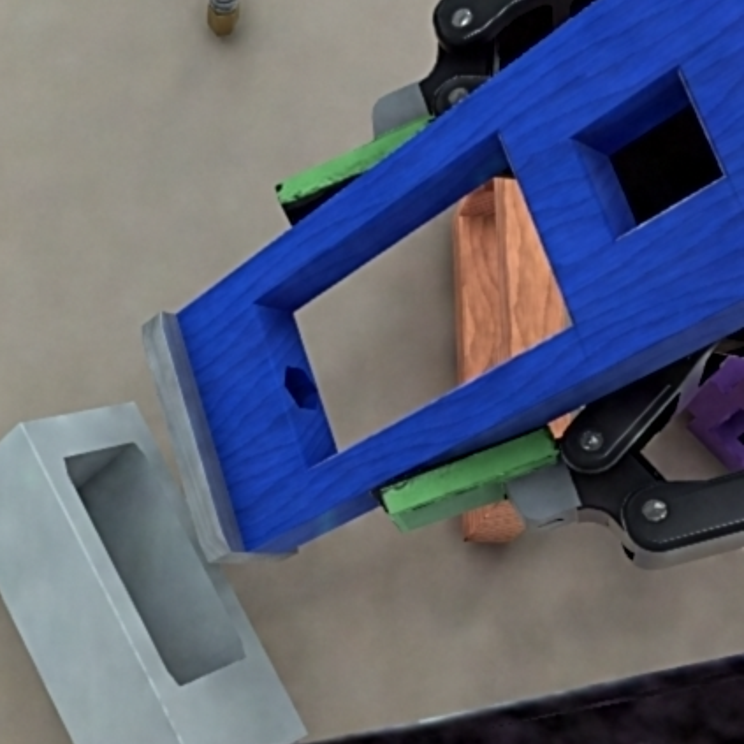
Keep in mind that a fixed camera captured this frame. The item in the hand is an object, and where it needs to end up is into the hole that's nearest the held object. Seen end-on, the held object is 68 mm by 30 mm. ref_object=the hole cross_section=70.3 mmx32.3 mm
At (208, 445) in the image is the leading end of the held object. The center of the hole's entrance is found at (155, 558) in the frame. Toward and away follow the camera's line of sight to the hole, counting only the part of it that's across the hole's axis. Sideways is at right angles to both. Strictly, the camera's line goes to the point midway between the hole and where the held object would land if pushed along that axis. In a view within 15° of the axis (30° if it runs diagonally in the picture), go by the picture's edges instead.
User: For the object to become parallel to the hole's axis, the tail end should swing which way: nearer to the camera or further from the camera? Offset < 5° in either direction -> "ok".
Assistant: ok
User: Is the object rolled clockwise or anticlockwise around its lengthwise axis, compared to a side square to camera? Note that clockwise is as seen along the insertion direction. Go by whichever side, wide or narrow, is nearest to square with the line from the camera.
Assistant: Clockwise
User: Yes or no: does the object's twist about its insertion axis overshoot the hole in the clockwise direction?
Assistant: Yes
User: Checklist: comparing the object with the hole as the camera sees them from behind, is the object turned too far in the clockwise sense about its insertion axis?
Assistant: Yes
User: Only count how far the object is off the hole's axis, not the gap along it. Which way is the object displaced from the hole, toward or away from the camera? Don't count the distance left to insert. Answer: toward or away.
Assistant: away
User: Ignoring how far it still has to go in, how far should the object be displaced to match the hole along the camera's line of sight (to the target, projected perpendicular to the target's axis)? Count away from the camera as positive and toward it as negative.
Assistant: -10.7 mm
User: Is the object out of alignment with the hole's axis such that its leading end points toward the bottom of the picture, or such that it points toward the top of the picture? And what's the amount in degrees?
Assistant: 5° up
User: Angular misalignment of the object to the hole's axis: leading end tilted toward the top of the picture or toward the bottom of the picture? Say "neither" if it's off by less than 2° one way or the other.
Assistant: Up
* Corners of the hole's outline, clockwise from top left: (59, 458), (137, 440), (249, 655), (176, 688)
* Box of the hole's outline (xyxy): [59, 440, 249, 688]
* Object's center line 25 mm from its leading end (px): (278, 402)
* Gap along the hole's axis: 29.6 mm
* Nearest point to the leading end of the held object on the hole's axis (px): (225, 510)
